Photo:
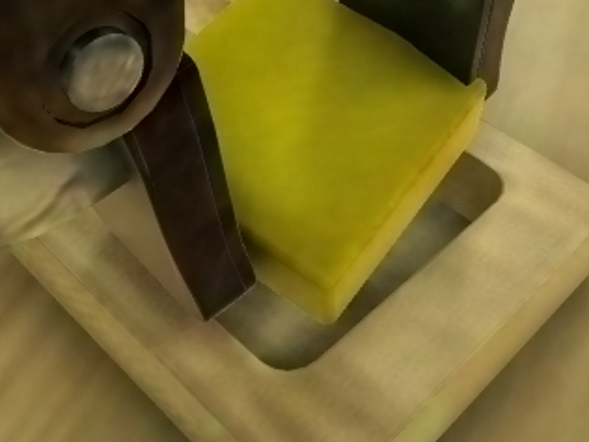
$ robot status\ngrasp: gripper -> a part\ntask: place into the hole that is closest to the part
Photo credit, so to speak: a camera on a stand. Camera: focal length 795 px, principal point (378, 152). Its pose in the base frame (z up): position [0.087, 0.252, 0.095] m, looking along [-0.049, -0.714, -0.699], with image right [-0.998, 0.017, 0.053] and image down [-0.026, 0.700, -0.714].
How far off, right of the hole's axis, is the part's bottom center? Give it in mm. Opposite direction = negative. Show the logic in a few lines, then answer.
Bottom at (299, 158), hole at (297, 183)
Gap along the axis ≈ 4.7 mm
Pushed straight in, it lands at (300, 184)
Its miss has a component of 3.4 px right
Scale that way ≈ 8.0 px/mm
Offset = 3.4 / 8.0 = 0.4 mm
=> +0.4
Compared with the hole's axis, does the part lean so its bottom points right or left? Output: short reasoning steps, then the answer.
Bottom at (299, 158)
10 mm back along its center line: (296, 109)
If it were straight, that would be at (298, 95)
The difference has a component of 2.6 px left
At about 8.98 px/mm, that's 2.6 / 8.98 = 0.3 mm
Its top leans asin(0.3 / 10) = 2° that way, so its bottom points right
=> right
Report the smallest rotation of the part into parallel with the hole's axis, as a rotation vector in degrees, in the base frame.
[12, -1, 0]
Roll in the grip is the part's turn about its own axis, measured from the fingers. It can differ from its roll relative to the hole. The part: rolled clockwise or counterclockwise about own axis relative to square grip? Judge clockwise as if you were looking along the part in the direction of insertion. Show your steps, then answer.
Across its bottom, its midline runs from (199, 96) to (410, 225)
Square in the fingers, that would run from (217, 81) to (392, 244)
So it's rolled about 12° counterclockwise
=> counterclockwise
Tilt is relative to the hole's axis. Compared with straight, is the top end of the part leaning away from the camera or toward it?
Toward
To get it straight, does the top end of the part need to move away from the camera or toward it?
Away
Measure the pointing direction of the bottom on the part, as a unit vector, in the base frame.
[-0.01, -0.21, -0.98]
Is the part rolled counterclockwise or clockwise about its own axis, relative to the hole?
counterclockwise
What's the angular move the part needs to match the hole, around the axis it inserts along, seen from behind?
9 degrees clockwise
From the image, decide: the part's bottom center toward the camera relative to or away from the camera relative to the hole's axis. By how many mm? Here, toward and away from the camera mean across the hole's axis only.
toward, 0.2 mm
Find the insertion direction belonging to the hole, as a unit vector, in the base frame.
[0.00, 0.00, -1.00]
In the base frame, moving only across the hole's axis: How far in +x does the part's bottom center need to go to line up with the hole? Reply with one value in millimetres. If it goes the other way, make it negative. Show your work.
Move right ≈ -0.4 mm, along [-1.00, -0.07, 0.00]
Move away from the camera ≈ 0.2 mm, along [0.07, -1.00, 0.00]
x: -0.4 × -1.0 + 0.2 × 0.07 = 0.4 mm
=> +0.4
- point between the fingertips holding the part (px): (302, 152)
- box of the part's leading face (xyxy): [110, 22, 478, 332]
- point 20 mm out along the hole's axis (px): (293, 56)
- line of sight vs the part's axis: 33°
